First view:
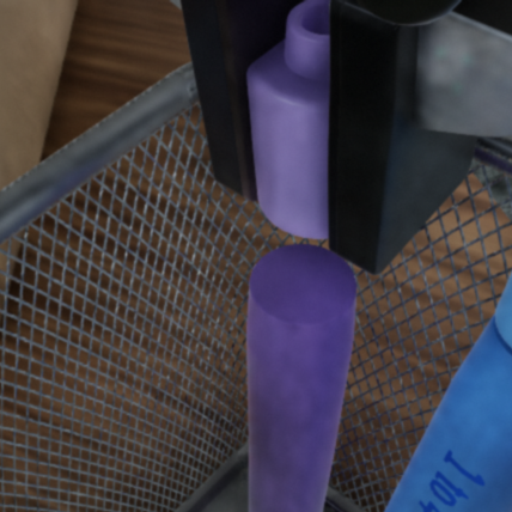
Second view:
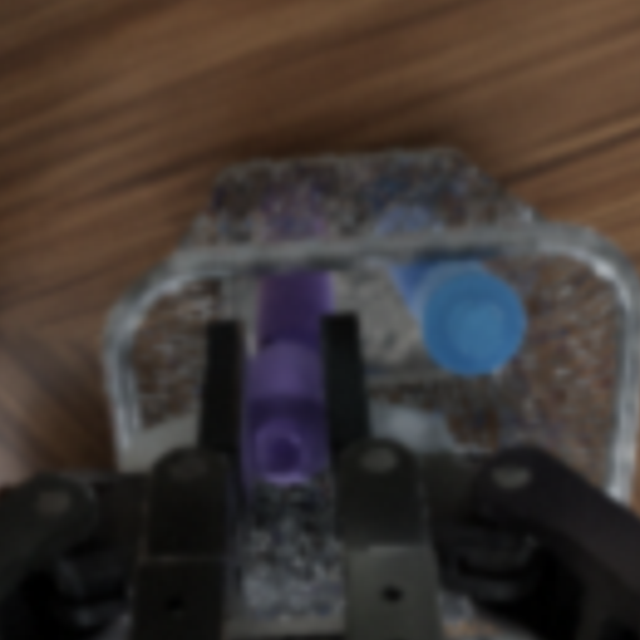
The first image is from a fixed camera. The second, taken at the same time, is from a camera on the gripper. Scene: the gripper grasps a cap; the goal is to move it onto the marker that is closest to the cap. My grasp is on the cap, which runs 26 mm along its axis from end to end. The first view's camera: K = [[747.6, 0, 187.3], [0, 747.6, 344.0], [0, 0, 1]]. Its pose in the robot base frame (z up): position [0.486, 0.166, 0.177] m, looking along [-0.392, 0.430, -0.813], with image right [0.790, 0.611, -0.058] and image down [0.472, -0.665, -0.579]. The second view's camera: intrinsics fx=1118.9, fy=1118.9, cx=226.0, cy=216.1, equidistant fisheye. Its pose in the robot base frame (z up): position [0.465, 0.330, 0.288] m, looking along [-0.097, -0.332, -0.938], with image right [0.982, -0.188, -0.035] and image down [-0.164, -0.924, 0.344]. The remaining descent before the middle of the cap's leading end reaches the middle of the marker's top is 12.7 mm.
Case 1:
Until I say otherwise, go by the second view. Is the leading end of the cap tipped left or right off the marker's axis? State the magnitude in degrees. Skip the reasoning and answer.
Right, 1 degree
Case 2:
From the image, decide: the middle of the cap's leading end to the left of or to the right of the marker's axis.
Left
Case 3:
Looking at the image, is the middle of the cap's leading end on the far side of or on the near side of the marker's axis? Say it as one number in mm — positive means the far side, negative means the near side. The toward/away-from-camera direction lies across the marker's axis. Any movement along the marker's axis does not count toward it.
-3.7
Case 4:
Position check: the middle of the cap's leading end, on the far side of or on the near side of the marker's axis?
Near side
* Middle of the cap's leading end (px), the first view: (316, 198)
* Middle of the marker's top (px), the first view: (302, 282)
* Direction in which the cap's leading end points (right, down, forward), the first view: [0.08, 0.58, 0.81]
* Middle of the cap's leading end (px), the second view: (285, 378)
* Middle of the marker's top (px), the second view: (294, 363)
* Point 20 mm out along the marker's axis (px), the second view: (296, 415)
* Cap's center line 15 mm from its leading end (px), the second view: (284, 420)
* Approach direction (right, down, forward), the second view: [0.04, -0.34, 0.94]
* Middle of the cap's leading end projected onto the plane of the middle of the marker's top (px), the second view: (284, 347)
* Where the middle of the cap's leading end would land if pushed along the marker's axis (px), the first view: (309, 261)
